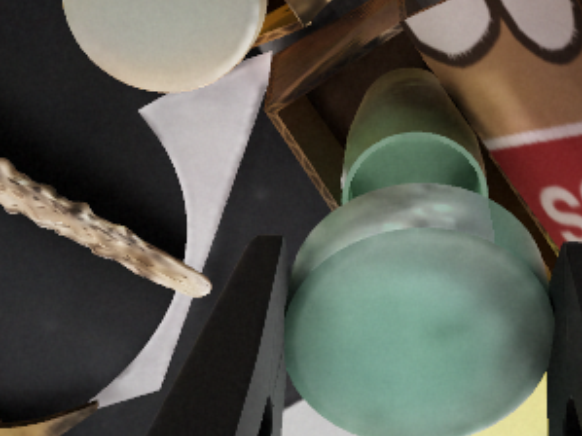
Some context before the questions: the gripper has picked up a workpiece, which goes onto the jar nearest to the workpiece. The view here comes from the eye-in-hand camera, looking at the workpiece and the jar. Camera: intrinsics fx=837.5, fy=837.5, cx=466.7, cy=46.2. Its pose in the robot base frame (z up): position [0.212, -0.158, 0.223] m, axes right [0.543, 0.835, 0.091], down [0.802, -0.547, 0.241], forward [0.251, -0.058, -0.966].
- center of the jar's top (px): (415, 201)
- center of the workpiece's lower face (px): (419, 292)
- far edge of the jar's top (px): (420, 267)
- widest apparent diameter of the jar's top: 147 px
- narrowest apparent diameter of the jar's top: 134 px
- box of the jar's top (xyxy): [341, 131, 488, 267]
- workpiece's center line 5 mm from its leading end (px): (419, 320)
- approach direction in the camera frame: [-0.09, -0.24, 0.97]
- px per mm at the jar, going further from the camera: 5.4
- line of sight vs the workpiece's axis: 38°
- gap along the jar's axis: 43.6 mm
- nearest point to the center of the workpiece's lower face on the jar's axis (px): (426, 350)
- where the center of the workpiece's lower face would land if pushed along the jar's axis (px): (410, 157)
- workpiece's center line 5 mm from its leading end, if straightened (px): (420, 315)

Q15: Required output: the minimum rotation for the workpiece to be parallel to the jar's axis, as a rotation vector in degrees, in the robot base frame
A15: [-5, -6, 0]

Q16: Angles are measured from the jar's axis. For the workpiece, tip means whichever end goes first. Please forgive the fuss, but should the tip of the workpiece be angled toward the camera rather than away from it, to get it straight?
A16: No

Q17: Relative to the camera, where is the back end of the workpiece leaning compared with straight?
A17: Away from the camera

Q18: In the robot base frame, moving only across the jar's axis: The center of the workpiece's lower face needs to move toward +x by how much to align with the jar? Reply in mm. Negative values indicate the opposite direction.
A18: 7.1

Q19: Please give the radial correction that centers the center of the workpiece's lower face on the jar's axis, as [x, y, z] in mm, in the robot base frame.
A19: [7.1, -3.6, 0.0]

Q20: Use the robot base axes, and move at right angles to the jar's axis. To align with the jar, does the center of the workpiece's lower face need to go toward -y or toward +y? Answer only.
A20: -y

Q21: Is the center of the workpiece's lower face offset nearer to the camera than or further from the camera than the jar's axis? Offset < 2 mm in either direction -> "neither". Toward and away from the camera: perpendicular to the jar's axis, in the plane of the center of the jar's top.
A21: nearer

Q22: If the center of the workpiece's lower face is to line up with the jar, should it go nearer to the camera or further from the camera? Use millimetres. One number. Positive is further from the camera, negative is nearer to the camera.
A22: 8.0
